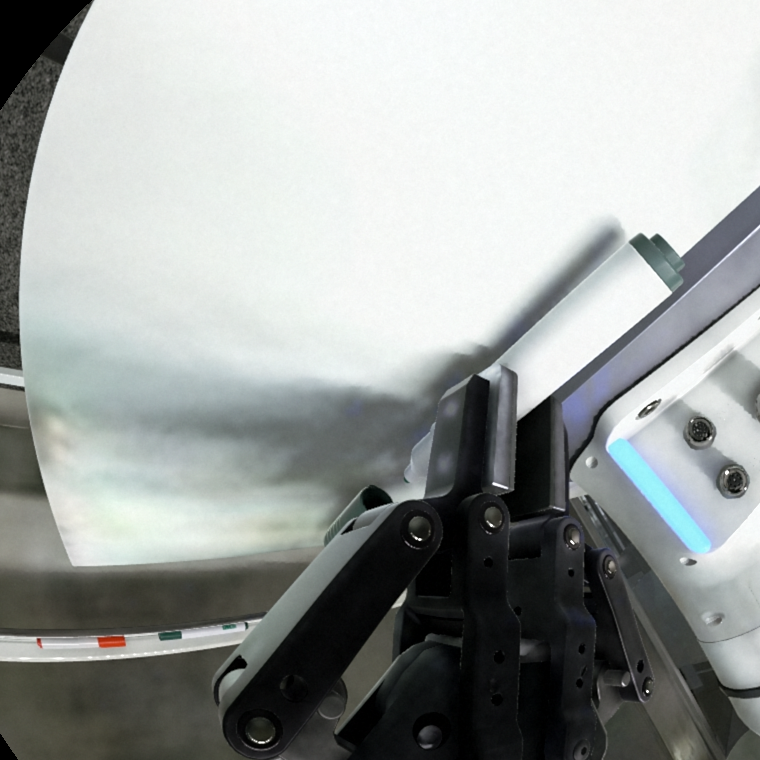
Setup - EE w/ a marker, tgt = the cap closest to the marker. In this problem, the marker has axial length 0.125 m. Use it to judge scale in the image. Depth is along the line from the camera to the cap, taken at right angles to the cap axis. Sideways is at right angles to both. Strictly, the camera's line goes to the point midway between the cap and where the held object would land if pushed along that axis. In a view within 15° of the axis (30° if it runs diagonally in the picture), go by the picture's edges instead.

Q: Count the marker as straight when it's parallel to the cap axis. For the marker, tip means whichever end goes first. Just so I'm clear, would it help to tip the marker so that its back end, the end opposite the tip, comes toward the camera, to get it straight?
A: No
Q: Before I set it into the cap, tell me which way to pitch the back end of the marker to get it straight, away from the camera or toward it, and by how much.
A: Away from the camera by 6°
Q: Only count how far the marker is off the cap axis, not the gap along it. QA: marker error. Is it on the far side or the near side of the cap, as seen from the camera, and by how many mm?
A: Far side, 2 mm
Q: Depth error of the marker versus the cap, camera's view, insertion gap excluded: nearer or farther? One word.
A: farther
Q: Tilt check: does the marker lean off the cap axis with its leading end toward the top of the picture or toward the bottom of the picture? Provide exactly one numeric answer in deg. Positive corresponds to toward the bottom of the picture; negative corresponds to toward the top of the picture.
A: -2
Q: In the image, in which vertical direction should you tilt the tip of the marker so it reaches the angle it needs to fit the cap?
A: Down
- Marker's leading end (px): (406, 480)
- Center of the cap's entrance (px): (378, 502)
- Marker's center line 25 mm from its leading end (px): (441, 449)
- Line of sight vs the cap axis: 44°
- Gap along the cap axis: 18 mm
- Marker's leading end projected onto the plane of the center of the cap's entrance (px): (384, 502)
